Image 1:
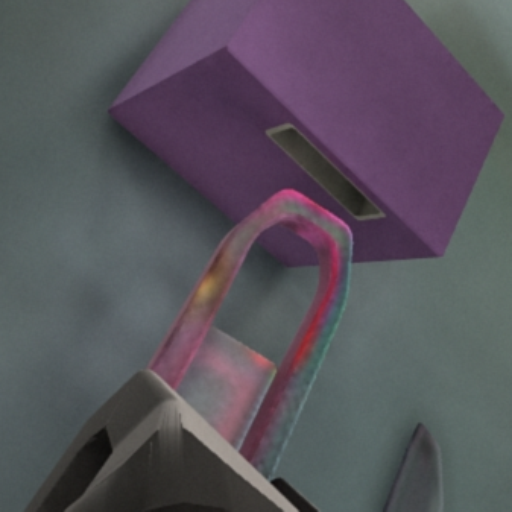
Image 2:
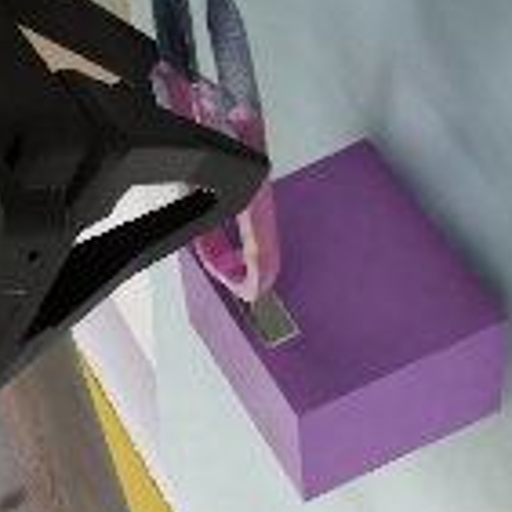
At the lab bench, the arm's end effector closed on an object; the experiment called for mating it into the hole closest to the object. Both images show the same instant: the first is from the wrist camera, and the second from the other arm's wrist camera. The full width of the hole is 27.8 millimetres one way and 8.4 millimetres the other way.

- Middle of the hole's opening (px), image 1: (325, 174)
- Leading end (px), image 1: (314, 210)
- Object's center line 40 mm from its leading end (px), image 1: (222, 392)
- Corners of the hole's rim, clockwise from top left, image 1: (268, 134), (293, 127), (382, 213), (355, 216)
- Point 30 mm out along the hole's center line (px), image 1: (259, 294)
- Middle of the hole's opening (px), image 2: (254, 297)
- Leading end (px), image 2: (238, 279)
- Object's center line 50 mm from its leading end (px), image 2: (214, 143)
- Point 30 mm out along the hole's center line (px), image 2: (245, 221)
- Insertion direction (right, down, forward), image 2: [0.21, 0.55, 0.81]
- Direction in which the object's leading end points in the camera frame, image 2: [0.23, 0.56, 0.80]
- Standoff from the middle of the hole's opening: 10.4 mm
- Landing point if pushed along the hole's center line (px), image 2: (241, 304)
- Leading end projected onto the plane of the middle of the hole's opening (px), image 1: (336, 170)
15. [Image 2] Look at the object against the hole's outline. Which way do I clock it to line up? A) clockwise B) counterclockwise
A
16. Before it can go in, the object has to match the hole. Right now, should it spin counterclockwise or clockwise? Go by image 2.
clockwise
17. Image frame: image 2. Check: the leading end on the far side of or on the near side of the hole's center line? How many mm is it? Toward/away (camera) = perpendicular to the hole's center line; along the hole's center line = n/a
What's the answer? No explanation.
Near side, 1.7 mm
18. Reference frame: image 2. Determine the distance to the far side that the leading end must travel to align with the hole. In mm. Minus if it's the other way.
+1.7
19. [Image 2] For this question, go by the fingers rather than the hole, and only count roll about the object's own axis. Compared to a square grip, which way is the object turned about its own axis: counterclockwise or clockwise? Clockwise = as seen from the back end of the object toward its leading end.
Counterclockwise
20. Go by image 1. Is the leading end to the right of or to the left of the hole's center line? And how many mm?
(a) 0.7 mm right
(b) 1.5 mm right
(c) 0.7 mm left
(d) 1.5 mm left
b
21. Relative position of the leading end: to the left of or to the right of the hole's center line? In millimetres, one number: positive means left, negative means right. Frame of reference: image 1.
-1.5
